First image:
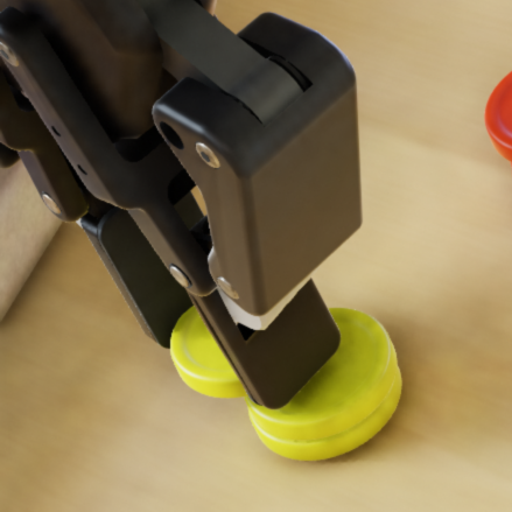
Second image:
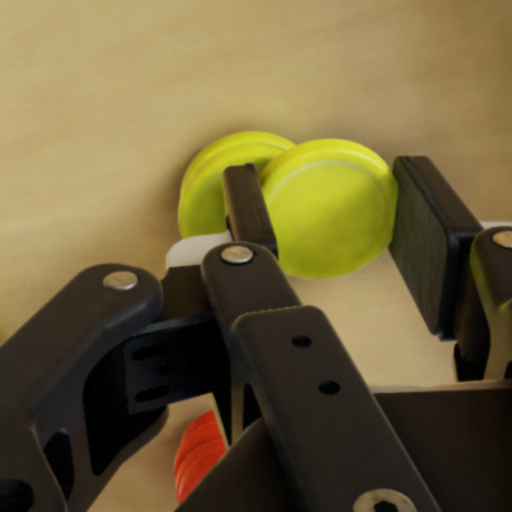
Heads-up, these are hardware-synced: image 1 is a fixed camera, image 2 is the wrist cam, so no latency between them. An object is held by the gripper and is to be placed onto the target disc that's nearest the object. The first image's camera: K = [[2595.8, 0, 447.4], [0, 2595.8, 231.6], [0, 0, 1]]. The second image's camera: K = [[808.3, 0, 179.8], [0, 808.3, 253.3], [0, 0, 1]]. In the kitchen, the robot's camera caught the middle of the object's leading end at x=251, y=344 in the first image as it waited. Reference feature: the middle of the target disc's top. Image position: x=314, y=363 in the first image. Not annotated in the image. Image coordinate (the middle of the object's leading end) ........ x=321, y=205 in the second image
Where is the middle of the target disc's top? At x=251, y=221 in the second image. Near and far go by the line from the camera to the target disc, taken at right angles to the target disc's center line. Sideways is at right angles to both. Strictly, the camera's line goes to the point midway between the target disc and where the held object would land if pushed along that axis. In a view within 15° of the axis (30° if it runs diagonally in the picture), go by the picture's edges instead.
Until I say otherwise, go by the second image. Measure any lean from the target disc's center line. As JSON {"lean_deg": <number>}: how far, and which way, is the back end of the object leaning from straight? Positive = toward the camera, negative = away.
{"lean_deg": -3}
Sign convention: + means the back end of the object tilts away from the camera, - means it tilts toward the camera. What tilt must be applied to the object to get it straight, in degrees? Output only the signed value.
-3
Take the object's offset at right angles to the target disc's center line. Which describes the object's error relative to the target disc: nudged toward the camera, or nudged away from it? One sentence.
It's nudged toward the camera.
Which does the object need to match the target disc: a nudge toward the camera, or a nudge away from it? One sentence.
It needs a nudge away from the camera.
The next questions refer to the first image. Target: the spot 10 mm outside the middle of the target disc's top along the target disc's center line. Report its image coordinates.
x=298, y=330
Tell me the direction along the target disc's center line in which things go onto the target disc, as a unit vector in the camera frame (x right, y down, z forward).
[0.29, 0.69, 0.67]
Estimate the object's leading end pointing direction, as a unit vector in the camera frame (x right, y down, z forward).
[0.26, 0.73, 0.63]
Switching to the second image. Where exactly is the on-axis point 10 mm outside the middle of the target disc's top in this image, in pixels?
x=255, y=244
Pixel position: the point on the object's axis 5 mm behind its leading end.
x=325, y=217
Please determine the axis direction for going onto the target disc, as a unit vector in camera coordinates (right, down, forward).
[0.00, -0.50, 0.87]
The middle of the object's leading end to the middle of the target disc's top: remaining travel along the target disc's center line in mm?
1.8 mm
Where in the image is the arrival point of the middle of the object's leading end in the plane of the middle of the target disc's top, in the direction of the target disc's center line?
x=320, y=201
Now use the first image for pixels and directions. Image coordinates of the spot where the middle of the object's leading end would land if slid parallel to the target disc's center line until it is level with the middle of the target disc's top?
x=254, y=349
